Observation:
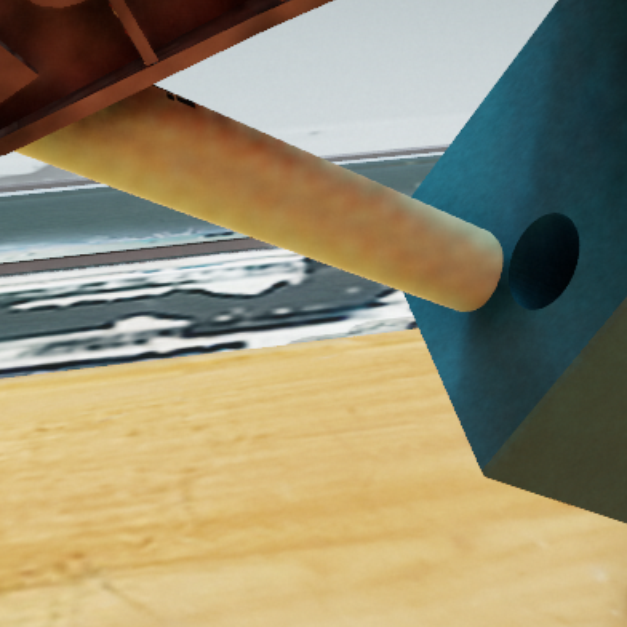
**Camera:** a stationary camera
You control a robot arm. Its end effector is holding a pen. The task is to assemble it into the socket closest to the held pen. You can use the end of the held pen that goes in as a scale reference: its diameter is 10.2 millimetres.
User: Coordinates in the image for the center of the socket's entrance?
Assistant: (543, 260)

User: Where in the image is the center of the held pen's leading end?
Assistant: (481, 274)

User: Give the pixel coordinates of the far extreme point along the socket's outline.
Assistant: (514, 248)

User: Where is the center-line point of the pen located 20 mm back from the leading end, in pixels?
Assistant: (329, 213)

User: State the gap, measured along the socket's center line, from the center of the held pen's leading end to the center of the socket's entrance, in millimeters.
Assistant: 2.1

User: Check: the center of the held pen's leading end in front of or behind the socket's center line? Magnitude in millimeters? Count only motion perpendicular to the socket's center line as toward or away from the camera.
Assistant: 6.4 mm behind

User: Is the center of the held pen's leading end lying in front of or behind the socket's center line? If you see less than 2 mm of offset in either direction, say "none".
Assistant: Behind

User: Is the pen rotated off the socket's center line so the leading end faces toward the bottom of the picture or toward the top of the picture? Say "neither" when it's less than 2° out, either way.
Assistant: neither

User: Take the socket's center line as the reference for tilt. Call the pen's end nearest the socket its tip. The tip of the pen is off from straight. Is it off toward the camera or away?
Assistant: toward

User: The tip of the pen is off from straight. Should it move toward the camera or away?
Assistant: away
